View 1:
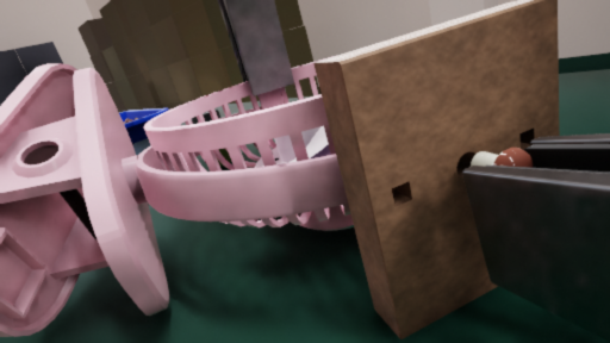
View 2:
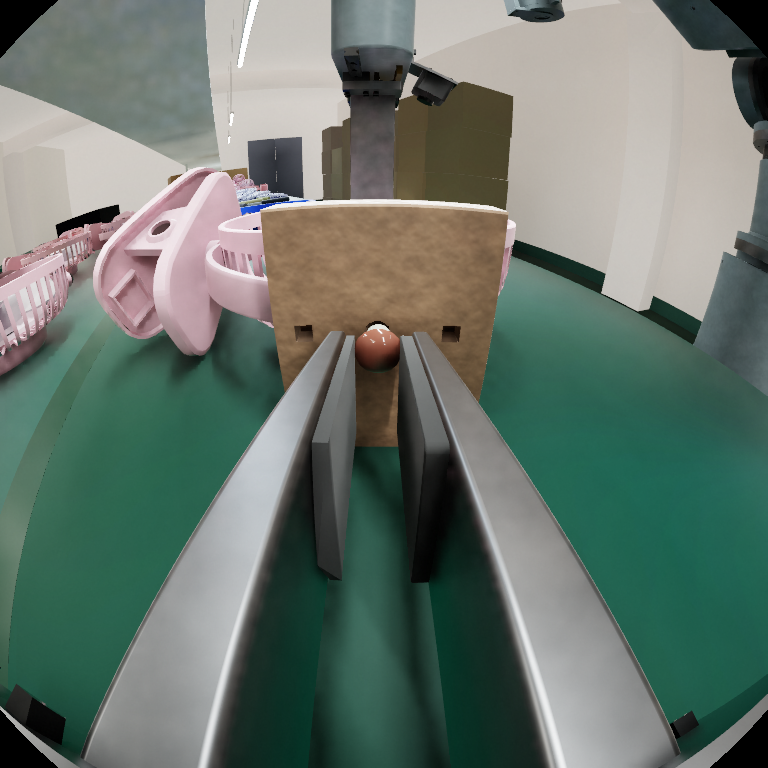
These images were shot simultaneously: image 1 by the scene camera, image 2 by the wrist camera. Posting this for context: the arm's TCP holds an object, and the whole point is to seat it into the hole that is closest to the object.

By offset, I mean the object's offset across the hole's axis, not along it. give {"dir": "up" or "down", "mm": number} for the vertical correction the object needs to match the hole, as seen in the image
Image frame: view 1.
{"dir": "down", "mm": 1.4}
